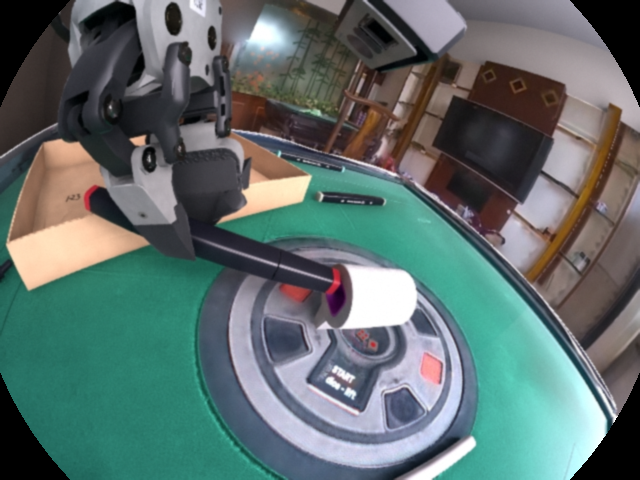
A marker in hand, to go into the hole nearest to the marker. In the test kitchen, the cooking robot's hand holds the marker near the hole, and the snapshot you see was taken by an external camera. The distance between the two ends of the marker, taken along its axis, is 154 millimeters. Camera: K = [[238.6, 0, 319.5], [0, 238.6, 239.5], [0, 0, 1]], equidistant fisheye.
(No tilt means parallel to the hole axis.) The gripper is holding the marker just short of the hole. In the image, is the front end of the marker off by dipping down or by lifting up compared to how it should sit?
down
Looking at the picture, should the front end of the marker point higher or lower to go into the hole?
higher
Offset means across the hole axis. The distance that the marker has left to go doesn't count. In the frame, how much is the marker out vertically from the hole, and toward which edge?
8.0 mm, toward the top edge
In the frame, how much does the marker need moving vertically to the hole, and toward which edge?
8.0 mm, toward the bottom edge
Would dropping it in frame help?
Yes
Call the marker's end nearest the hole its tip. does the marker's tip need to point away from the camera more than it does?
yes
